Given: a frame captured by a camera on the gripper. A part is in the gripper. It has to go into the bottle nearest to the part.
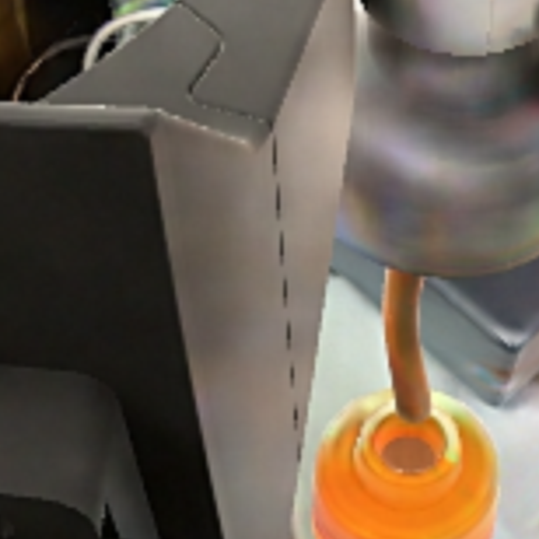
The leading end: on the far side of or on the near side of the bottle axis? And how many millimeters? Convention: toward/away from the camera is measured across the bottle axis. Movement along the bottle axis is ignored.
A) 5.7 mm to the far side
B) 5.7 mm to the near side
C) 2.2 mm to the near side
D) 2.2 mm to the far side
C
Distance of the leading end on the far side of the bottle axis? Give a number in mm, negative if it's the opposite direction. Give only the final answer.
-2.2
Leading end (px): [413, 408]
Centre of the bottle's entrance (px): [409, 440]
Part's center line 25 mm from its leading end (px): [418, 355]
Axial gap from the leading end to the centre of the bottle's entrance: 25.8 mm
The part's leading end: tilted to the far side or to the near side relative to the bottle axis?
Near side
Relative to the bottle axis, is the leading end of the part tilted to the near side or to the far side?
Near side
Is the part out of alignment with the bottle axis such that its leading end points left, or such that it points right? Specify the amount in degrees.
0 degrees
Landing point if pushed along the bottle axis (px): [409, 449]
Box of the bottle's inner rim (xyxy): [374, 409, 445, 472]
